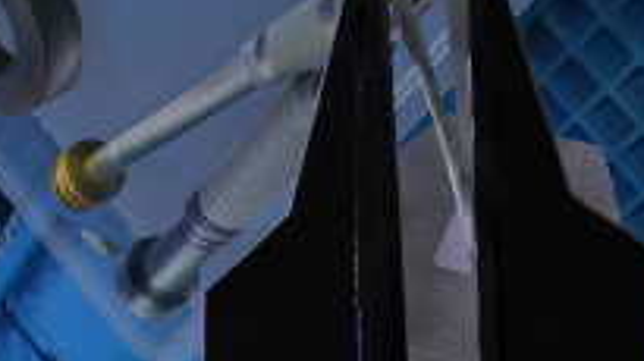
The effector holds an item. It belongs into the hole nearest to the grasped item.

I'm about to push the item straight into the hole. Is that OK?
Not yet. Tilt the item's tail end 2.6° right and 3.7° away from the camera, pivoting on its leading end. Twist it 33.1° clockwise, as seen from its tail end. Then guide it straight in.
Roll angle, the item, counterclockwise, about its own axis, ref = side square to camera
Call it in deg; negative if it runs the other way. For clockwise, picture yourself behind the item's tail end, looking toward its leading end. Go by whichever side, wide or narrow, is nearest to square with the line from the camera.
4.6
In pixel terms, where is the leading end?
(475, 221)
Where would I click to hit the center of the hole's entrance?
(478, 233)
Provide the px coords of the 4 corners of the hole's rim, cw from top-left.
(464, 188), (524, 204), (493, 281), (431, 264)
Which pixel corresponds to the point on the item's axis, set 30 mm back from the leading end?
(445, 61)
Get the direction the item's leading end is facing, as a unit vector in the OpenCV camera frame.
[0.18, 0.51, 0.84]
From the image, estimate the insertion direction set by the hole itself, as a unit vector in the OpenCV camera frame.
[0.14, 0.57, 0.81]
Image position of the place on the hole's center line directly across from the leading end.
(477, 223)
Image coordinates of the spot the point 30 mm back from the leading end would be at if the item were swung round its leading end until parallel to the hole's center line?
(457, 44)
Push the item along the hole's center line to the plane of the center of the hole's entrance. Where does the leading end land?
(476, 232)
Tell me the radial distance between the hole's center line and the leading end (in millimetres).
0 mm
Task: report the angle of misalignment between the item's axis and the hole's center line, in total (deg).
4.5°
